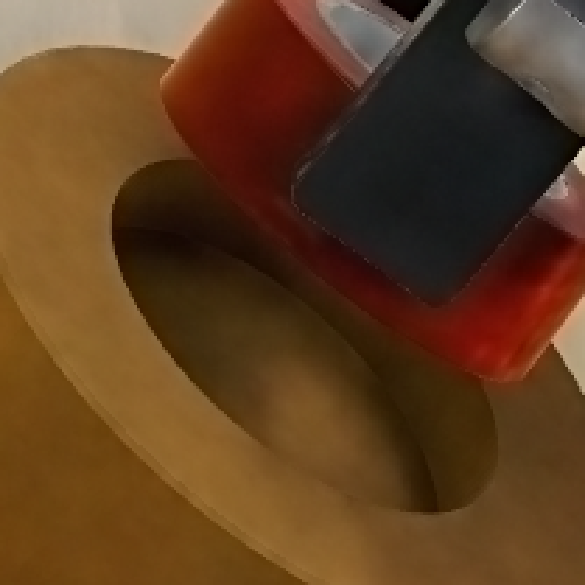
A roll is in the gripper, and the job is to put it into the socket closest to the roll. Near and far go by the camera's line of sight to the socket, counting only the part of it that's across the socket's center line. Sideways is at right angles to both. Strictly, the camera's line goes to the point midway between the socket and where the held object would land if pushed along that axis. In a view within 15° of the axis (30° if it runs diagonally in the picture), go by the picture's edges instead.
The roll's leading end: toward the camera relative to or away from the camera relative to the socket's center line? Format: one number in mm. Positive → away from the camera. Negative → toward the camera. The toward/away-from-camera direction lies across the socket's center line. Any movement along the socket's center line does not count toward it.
+4.4

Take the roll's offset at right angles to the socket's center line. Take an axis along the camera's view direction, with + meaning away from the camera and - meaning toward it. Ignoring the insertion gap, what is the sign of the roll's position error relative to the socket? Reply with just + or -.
+

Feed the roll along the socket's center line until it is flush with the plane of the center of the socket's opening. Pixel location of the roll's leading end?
[287, 289]

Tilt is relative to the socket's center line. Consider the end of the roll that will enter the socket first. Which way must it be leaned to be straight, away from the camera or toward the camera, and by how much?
Away from the camera, 14.8°

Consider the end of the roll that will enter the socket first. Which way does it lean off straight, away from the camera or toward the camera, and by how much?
Toward the camera, 14.8°

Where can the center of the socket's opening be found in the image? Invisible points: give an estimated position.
[307, 331]

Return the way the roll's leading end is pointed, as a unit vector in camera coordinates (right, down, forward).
[-0.62, 0.76, 0.20]

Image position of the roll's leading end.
[340, 228]
